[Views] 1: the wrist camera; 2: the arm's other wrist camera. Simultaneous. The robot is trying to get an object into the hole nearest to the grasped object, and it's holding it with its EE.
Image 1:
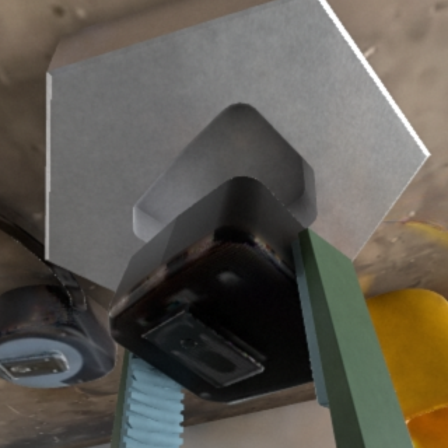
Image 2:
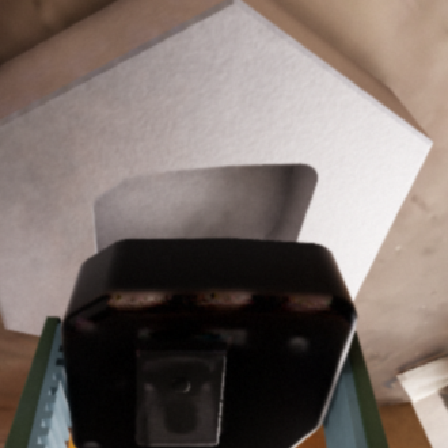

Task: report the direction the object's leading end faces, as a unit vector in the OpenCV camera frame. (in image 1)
[0.16, -0.67, 0.73]
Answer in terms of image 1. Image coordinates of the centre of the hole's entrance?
[230, 209]
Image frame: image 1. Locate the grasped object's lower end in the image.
[234, 279]
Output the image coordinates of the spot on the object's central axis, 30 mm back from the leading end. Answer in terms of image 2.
[199, 403]
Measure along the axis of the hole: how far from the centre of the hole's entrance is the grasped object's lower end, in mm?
35 mm
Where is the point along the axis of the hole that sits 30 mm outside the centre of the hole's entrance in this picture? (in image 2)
[215, 311]
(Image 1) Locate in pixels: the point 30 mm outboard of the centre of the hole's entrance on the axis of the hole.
[242, 260]
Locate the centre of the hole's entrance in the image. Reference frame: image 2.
[200, 244]
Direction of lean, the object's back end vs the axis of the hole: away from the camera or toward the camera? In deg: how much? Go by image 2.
Toward, 15°
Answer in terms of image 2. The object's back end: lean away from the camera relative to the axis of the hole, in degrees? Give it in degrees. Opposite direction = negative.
-15
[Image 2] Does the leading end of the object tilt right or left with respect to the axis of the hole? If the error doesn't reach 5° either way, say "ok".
Right
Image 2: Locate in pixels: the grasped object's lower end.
[200, 326]
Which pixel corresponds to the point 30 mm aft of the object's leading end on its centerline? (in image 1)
[222, 346]
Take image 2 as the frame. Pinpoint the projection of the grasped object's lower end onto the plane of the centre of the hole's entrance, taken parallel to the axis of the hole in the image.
[184, 247]
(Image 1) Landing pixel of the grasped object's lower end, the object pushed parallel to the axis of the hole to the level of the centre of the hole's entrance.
[221, 218]
